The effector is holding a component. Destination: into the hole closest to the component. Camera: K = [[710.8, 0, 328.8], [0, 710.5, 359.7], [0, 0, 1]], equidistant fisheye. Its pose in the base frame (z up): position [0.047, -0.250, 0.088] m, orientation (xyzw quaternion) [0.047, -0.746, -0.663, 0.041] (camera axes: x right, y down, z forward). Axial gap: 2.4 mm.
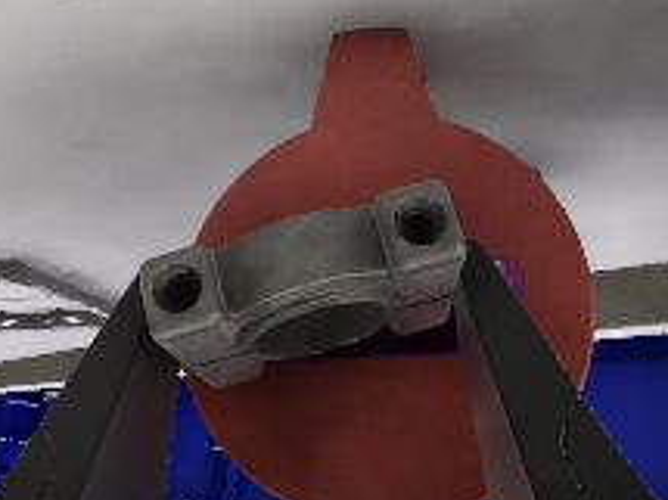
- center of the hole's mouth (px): (379, 308)
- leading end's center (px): (320, 326)
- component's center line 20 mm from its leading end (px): (310, 294)
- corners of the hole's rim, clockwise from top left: (252, 270), (509, 256), (515, 350), (251, 360)
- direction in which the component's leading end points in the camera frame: [0.08, 0.22, 0.97]
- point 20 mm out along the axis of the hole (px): (367, 286)
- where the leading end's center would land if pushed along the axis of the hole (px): (323, 328)
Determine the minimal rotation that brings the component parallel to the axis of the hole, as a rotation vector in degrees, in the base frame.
[-6, -2, 6]
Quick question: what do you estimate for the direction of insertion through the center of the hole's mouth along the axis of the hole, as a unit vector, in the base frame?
[-0.30, 0.95, 0.00]
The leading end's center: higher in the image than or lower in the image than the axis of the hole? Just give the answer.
lower
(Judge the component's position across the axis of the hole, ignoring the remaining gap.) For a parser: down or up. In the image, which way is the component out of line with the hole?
down
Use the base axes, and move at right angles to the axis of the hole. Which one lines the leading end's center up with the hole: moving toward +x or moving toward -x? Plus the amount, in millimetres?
10.9 mm -x
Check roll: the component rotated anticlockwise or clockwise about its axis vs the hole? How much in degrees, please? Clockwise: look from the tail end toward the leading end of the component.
15 deg anticlockwise
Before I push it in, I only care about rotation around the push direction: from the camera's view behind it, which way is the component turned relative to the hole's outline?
Counterclockwise
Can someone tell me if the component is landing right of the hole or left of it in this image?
It's landing left of it.
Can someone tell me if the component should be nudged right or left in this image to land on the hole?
It should be nudged right.
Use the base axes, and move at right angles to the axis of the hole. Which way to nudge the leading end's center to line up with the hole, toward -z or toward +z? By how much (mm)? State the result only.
3.8 mm -z
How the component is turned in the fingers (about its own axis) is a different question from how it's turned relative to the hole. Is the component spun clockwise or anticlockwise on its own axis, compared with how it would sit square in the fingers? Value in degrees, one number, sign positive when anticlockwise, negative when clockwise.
13
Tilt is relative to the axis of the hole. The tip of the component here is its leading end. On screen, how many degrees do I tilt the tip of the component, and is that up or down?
6°, up
